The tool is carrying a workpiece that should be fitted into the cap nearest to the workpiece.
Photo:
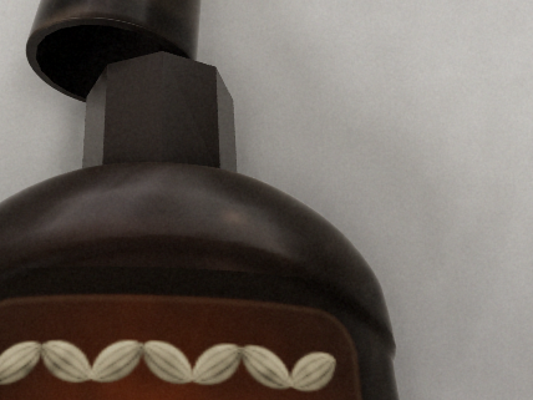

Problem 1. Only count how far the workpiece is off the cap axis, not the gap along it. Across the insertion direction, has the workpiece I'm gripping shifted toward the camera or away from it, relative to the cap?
It has shifted toward the camera.

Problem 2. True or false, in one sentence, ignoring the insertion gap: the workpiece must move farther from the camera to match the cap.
True, it must move farther from the camera.

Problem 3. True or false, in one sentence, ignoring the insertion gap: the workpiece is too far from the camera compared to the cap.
False, it is not too far from the camera.

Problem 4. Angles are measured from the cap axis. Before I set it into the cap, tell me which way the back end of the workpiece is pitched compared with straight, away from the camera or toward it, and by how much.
Toward the camera by 8°

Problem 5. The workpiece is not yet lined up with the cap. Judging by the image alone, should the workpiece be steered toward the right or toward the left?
Toward the left

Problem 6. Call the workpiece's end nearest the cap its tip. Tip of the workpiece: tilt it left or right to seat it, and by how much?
Right by 7°

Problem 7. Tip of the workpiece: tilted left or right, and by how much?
Left by 7°

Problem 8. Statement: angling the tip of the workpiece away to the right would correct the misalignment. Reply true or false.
true
